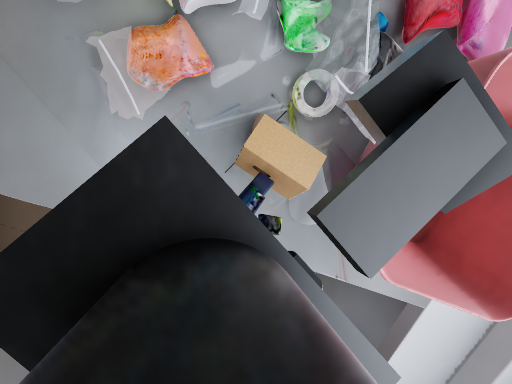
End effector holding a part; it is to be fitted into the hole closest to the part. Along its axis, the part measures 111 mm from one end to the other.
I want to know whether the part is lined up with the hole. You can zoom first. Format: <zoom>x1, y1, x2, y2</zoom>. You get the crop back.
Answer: <zoom>200, 140, 300, 240</zoom>
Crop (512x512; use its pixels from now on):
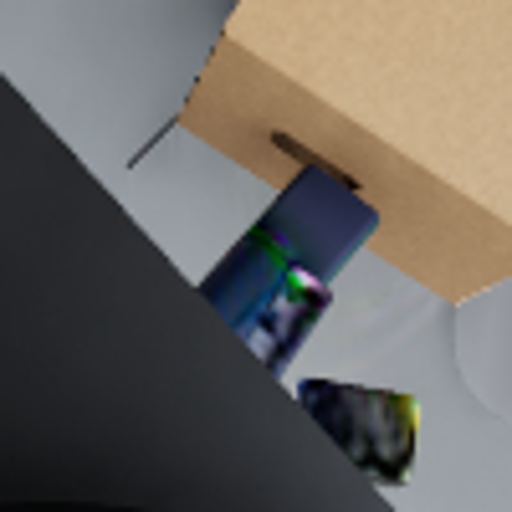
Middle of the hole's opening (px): [315, 163]
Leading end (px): [345, 193]
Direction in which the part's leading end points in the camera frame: [0.59, -0.66, 0.47]
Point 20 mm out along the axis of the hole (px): [248, 271]
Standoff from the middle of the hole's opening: 2.5 mm
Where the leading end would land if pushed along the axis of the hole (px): [353, 180]
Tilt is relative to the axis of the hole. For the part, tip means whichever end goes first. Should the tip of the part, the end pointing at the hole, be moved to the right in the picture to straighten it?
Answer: No
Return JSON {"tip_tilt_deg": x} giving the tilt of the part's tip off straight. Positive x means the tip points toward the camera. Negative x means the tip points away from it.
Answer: {"tip_tilt_deg": -10}
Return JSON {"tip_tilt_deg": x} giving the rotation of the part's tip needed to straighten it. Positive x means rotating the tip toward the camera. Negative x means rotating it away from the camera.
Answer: {"tip_tilt_deg": 10}
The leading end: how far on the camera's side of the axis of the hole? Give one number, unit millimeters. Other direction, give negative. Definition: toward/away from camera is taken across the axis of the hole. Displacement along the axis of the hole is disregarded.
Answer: 2.0
